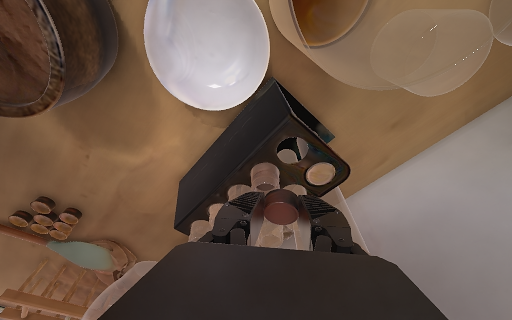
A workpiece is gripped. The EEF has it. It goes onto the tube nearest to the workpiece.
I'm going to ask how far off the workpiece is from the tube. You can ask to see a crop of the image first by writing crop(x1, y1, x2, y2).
crop(230, 150, 330, 250)
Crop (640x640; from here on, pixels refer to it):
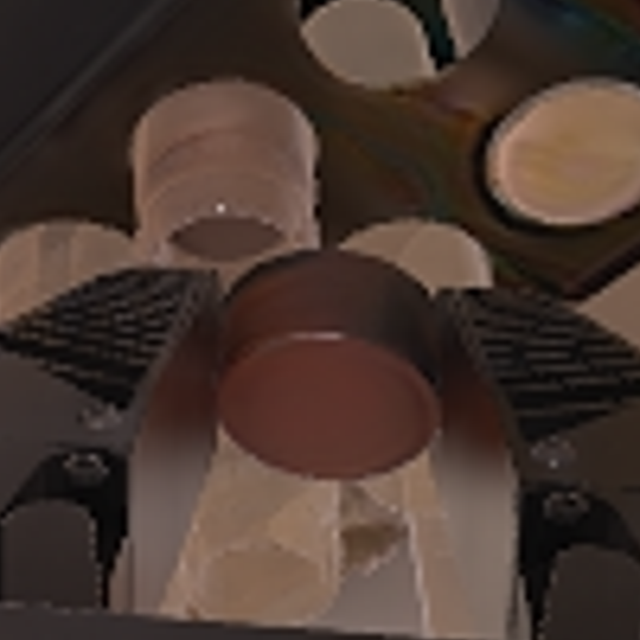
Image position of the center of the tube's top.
(228, 271)
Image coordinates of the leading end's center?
(331, 326)
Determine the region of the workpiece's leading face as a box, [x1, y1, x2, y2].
[219, 245, 445, 400]
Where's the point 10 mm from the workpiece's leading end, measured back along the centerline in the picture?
(327, 383)
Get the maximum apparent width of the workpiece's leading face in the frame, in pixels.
227
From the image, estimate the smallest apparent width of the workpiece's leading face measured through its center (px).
153
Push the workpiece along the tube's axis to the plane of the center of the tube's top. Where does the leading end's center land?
(321, 252)
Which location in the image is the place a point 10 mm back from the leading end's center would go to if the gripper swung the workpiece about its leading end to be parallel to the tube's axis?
(337, 381)
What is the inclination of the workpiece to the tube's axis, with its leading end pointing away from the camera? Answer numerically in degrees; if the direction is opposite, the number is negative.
-2
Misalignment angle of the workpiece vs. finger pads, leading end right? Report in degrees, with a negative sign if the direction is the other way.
1
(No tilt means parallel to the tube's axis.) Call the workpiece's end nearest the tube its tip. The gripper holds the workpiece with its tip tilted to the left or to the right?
The tip is tilted to the right.
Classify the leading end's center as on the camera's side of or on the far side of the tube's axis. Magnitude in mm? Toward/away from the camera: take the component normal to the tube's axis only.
3 mm to the camera's side
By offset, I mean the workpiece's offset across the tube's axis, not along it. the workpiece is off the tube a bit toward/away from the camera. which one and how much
toward, 3 mm
